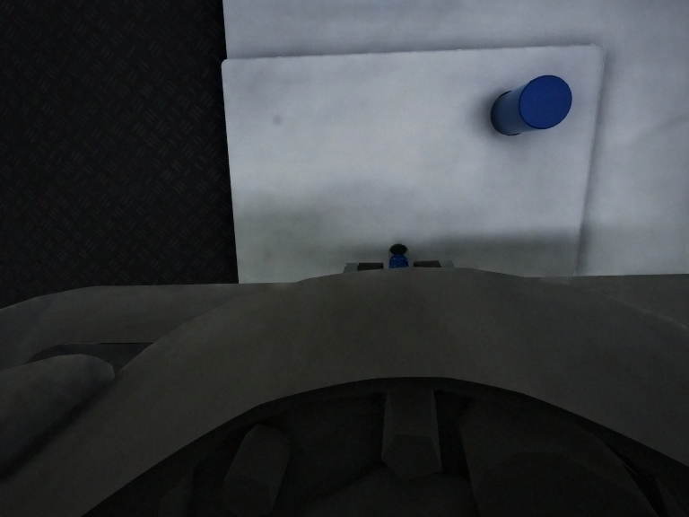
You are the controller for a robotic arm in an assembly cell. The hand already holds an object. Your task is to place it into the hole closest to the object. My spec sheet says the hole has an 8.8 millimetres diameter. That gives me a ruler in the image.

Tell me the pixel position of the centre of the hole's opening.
[398, 253]

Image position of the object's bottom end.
[398, 262]

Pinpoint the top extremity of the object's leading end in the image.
[398, 253]

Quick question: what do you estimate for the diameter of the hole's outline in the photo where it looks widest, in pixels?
20

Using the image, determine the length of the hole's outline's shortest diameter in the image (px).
19

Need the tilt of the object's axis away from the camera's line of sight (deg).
26

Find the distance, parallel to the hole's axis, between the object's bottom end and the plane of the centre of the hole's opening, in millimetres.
Can't tell exactly when looking along the axis: probably 0 to 10 mm. A look from the side would settle it.

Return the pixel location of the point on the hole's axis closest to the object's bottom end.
[398, 258]

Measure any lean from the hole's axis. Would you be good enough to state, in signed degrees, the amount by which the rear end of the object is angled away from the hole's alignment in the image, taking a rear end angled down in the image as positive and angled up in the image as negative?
+11°

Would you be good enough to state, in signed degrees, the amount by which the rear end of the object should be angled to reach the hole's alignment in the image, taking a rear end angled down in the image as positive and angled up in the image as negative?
-11°

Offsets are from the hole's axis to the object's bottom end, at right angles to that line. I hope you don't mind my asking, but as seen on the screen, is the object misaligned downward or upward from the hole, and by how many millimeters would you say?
Downward, 1.9 mm

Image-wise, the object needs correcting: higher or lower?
Higher
